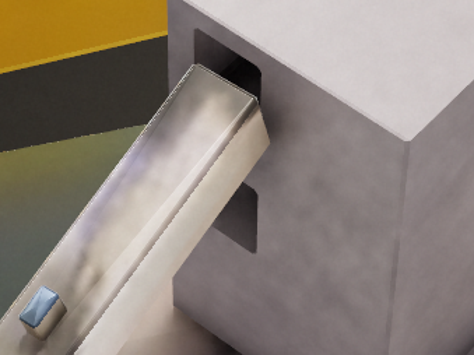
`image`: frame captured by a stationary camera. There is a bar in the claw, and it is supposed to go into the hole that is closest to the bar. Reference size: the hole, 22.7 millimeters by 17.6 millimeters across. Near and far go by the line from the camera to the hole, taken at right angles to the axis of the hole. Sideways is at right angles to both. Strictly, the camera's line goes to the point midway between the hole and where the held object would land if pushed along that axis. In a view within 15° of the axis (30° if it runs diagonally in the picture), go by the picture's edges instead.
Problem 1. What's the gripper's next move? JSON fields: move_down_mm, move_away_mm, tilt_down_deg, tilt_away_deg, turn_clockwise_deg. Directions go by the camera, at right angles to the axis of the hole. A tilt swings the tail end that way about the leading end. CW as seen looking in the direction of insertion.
{"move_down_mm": -3.5, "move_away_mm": 4.0, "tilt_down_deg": -11, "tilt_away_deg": -14, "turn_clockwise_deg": -2}

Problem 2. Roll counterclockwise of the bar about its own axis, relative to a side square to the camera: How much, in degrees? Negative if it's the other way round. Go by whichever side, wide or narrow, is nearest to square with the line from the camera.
+21
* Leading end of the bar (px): (234, 100)
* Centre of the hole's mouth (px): (226, 84)
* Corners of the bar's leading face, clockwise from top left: (194, 59), (260, 97), (273, 141), (210, 103)
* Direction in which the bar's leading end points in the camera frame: [0.56, -0.77, 0.30]
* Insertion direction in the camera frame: [0.63, -0.57, 0.52]
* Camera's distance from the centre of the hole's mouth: 47.5 cm
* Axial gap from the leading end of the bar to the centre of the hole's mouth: 4 mm
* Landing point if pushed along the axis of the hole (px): (245, 90)
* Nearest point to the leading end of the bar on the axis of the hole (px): (215, 94)
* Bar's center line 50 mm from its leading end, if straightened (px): (63, 254)
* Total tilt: 18°
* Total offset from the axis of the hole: 5 mm
